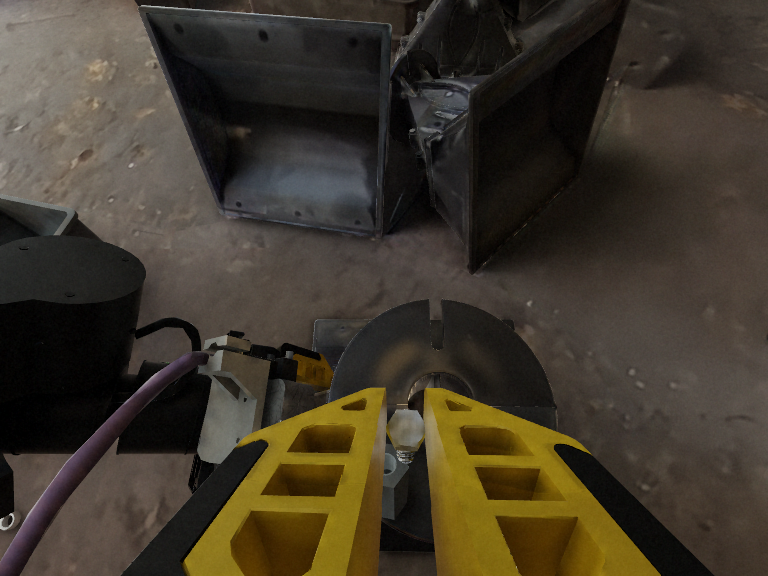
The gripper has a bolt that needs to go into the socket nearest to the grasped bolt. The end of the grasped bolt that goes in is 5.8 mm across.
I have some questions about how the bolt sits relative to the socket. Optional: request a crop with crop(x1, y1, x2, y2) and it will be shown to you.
crop(320, 360, 470, 510)
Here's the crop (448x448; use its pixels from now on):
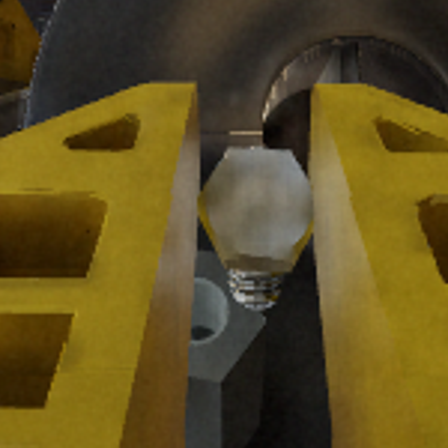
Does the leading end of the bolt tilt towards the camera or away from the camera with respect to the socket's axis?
away
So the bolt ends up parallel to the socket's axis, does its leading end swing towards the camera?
yes
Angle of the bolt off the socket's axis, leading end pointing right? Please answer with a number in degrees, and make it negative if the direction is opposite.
0.7
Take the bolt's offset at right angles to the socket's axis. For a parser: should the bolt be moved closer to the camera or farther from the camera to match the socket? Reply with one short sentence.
It should be moved farther from the camera.
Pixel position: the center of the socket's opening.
(196, 310)
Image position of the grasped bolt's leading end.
(256, 282)
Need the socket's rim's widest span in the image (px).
58
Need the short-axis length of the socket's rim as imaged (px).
55
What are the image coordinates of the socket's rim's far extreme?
(197, 282)
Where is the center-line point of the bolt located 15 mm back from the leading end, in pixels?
(257, 234)
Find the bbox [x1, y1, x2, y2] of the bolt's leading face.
[229, 253, 283, 311]
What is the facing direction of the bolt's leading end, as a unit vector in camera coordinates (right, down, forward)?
[0.04, 0.67, 0.74]
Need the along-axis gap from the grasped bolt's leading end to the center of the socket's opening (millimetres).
17
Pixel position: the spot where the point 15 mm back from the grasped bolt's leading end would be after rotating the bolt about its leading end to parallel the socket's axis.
(259, 219)
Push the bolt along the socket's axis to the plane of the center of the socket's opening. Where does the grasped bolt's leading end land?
(253, 340)
